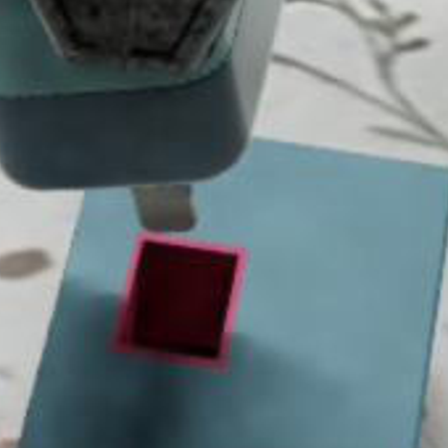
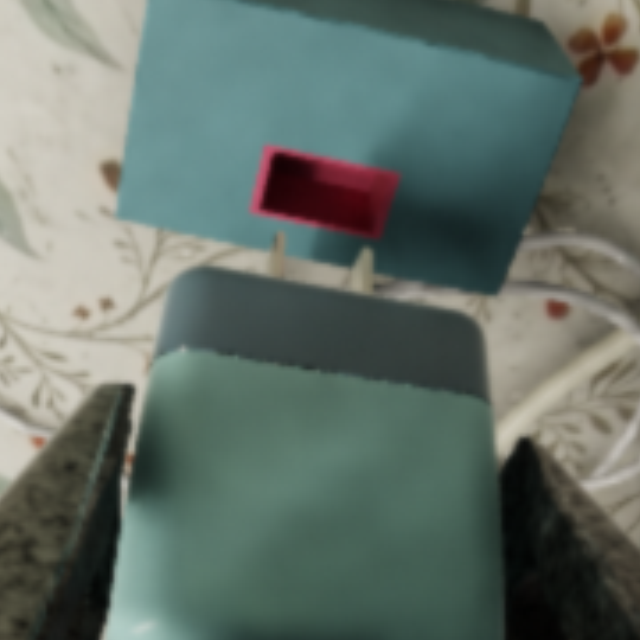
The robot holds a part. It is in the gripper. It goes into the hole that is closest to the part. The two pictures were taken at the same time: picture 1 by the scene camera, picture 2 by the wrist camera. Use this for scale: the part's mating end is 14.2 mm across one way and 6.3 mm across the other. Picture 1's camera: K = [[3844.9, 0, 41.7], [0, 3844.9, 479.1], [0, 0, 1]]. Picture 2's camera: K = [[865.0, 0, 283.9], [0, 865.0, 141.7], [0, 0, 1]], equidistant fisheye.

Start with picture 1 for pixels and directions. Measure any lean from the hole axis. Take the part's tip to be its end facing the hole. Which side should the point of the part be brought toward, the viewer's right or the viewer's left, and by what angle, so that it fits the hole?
The viewer's left, 16°
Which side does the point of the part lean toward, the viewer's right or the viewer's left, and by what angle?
The viewer's right, 16°
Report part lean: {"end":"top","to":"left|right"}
{"end":"top","to":"left"}
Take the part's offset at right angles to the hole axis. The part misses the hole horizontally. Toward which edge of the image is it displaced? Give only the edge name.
left
